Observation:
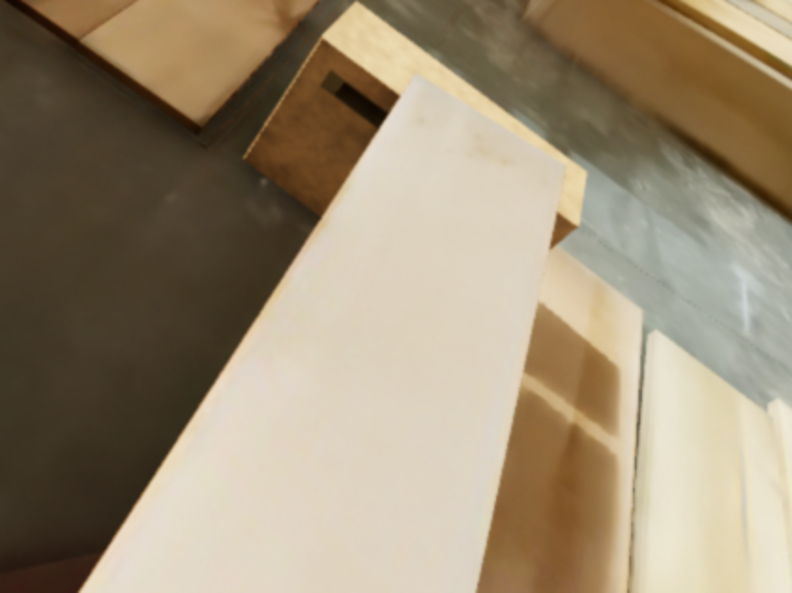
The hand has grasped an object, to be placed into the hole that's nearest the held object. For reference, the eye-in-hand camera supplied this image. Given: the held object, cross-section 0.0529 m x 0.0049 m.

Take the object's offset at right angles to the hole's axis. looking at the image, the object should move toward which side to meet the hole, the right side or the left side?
the left side

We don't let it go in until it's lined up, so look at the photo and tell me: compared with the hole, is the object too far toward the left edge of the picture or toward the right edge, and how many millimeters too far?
Toward the right edge, 20.4 mm

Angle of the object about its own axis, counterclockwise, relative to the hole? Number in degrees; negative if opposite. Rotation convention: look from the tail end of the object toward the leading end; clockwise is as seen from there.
+7

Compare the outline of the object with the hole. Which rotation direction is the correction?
Clockwise

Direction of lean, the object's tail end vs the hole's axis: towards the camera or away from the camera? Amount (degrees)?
Towards, 1°

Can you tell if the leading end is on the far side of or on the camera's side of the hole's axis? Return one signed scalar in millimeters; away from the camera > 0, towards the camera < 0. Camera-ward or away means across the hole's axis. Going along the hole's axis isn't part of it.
-19.6

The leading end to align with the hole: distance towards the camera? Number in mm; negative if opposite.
-19.6
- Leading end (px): (487, 123)
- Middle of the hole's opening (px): (406, 138)
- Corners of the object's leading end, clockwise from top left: (415, 72), (567, 164), (558, 175), (408, 84)
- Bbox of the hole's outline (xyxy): [334, 81, 480, 194]
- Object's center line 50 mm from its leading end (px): (446, 223)
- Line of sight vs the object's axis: 32°
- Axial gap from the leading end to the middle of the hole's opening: 1.7 mm
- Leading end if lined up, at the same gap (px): (405, 140)
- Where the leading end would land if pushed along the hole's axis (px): (488, 121)
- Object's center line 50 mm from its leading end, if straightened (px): (445, 226)
